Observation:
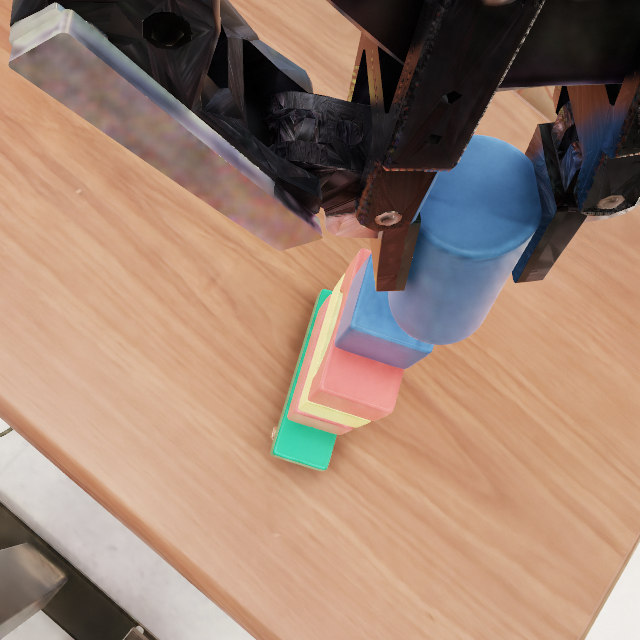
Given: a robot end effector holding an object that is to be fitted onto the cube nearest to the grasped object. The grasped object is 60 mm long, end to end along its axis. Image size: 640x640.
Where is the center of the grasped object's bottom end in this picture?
[438, 297]

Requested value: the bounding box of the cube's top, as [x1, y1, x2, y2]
[349, 248, 452, 354]

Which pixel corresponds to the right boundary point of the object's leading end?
[489, 296]

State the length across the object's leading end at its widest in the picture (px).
101

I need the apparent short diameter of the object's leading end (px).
93

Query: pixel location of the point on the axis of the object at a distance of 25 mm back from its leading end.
[450, 263]

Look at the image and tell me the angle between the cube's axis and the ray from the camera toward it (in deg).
24

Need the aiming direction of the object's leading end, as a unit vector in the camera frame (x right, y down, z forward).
[0.03, 0.33, 0.94]

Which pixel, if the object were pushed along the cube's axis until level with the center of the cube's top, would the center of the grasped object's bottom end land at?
[410, 321]

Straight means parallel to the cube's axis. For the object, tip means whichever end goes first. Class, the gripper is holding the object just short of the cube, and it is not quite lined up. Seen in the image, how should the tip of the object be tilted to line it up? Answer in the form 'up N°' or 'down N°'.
up 4°

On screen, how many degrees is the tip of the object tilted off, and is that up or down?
4°, down

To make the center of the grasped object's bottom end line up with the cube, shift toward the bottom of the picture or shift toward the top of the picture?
up

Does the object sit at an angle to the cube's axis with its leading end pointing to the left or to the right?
right

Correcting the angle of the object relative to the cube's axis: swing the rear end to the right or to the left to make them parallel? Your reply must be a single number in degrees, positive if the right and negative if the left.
+12

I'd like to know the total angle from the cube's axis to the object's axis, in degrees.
13
